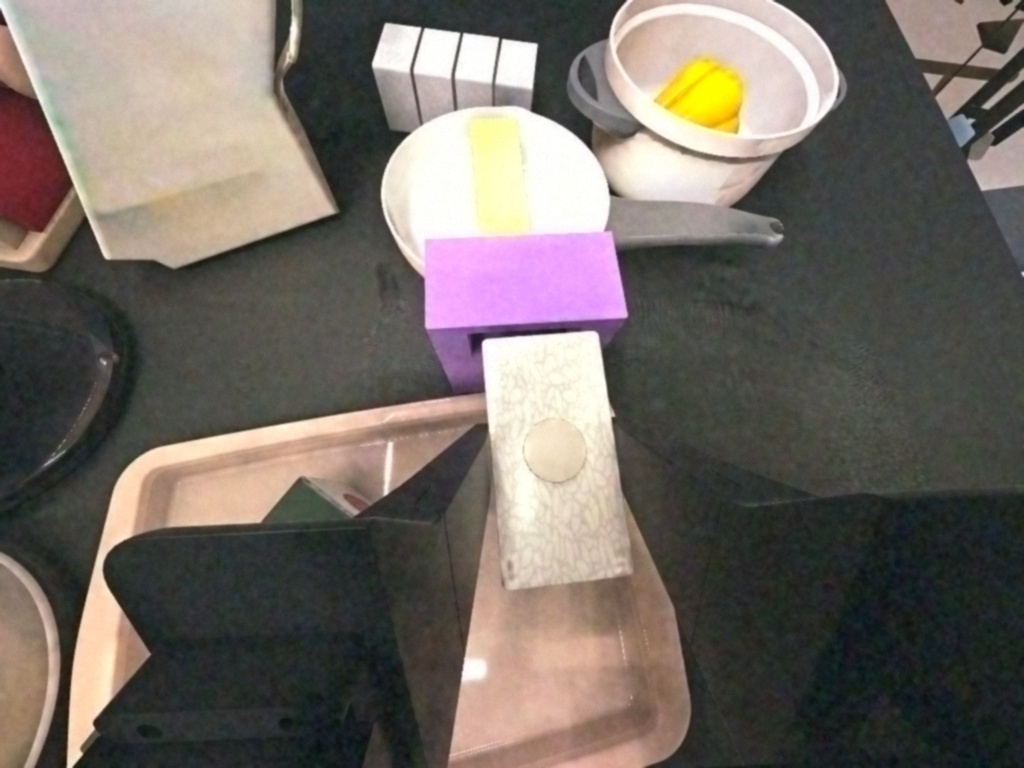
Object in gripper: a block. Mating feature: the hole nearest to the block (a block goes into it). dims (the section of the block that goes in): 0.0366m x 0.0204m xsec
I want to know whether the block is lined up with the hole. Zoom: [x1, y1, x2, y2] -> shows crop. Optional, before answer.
[320, 120, 750, 550]
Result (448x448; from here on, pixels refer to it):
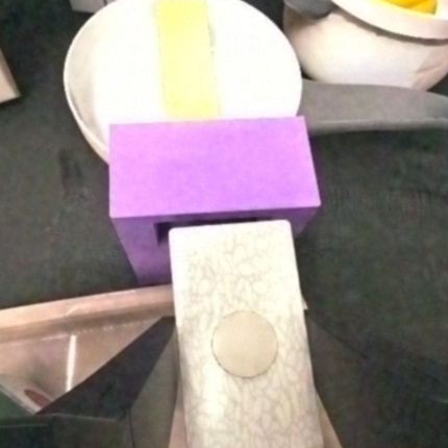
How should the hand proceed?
Tilt the block's tail end 5° toward the viewer, pivoting on its leading end. Move the block 5 mm to the left and 5 mm away from the viewer. Then push it straight in.
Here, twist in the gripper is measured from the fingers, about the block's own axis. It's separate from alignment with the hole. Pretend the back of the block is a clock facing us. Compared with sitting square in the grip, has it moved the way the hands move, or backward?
It has moved the way the hands move, 4°.
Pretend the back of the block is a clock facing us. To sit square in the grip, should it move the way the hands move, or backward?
It should move backward, 4°.
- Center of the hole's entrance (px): [211, 233]
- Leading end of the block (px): [225, 234]
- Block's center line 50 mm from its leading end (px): [244, 396]
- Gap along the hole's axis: 3 mm
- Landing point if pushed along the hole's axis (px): [224, 225]
